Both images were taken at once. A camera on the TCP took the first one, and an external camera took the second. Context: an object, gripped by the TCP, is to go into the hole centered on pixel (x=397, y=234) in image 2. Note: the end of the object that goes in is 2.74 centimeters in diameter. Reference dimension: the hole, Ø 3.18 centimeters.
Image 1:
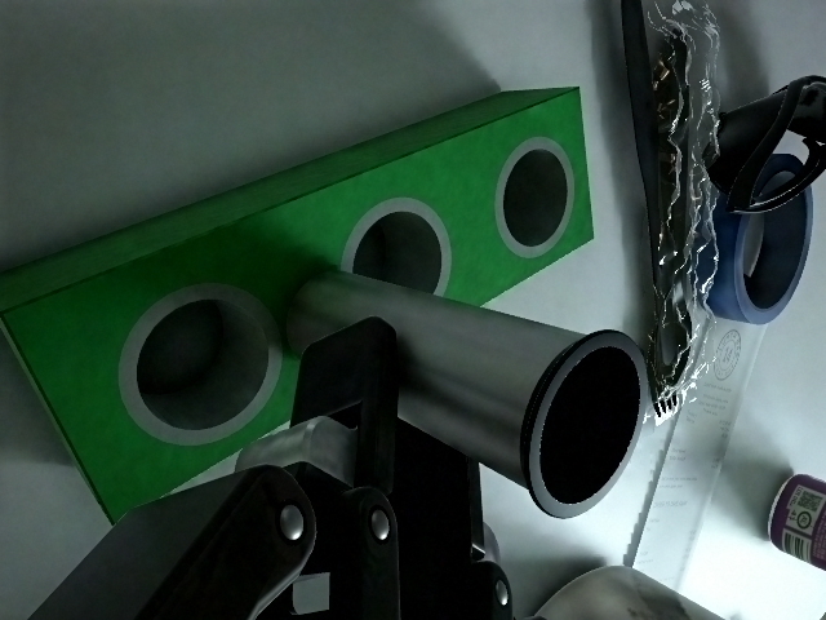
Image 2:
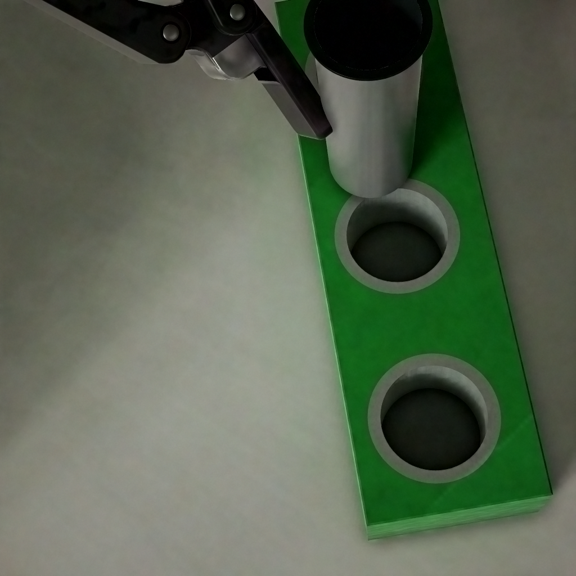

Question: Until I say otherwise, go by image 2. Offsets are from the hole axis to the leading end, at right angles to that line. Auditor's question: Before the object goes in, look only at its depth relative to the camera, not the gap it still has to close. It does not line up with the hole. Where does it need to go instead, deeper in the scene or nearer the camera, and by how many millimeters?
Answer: Nearer the camera, 25 mm
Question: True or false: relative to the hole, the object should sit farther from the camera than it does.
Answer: False
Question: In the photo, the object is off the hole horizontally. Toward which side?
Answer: The left side
